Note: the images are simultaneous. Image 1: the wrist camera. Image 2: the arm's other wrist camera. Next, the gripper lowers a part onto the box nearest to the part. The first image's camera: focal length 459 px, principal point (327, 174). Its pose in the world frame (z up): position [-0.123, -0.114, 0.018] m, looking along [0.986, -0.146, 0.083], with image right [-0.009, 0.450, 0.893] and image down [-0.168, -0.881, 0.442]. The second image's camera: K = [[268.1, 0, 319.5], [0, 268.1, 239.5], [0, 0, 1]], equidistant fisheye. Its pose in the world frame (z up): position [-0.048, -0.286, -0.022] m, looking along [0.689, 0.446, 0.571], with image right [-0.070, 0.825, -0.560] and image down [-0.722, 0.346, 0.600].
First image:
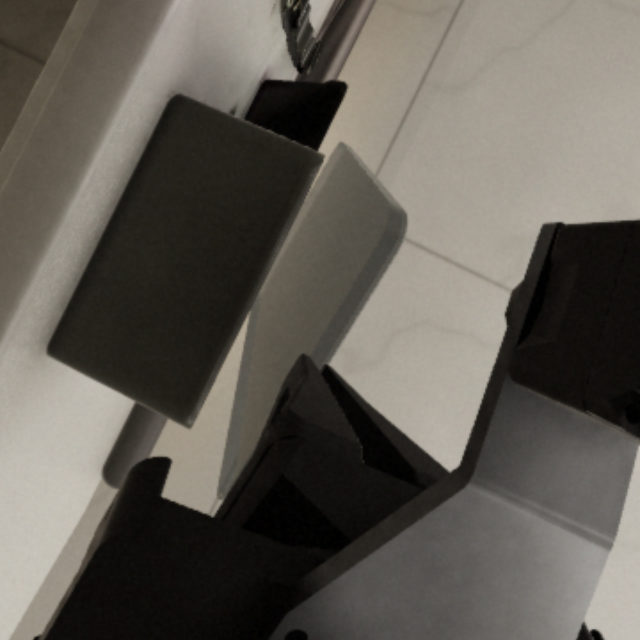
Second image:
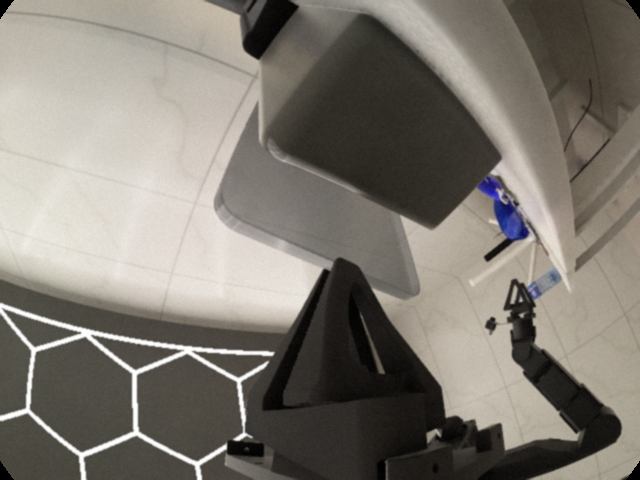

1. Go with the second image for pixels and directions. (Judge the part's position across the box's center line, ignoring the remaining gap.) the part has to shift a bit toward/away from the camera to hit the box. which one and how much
away, 22 mm

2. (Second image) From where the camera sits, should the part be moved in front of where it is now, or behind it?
behind

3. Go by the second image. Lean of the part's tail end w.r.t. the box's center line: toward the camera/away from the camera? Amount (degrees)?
away, 3°

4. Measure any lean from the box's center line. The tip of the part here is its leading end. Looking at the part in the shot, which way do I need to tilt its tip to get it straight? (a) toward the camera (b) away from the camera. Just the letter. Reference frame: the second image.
b

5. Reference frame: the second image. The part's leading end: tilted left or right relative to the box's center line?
right

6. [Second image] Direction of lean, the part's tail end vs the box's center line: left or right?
left

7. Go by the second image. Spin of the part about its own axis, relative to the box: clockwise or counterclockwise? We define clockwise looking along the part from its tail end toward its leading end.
counterclockwise

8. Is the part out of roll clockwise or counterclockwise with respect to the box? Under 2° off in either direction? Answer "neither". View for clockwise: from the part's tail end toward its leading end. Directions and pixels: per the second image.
counterclockwise
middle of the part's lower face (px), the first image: (296, 266)
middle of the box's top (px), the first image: (268, 251)
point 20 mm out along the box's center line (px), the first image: (296, 264)
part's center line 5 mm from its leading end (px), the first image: (304, 269)
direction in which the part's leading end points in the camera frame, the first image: [-0.87, -0.47, -0.16]
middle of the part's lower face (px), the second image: (333, 158)
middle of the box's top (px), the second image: (334, 122)
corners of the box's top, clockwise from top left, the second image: (258, 57), (359, 113), (439, 235), (258, 152)
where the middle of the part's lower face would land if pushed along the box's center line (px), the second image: (347, 141)
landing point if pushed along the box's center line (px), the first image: (269, 253)

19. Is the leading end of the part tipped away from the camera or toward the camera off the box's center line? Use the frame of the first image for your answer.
toward

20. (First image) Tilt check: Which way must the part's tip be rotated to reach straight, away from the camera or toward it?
The tip must be rotated 5° away from the camera.

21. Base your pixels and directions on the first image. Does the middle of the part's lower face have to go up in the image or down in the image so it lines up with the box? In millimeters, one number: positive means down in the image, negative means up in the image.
-1
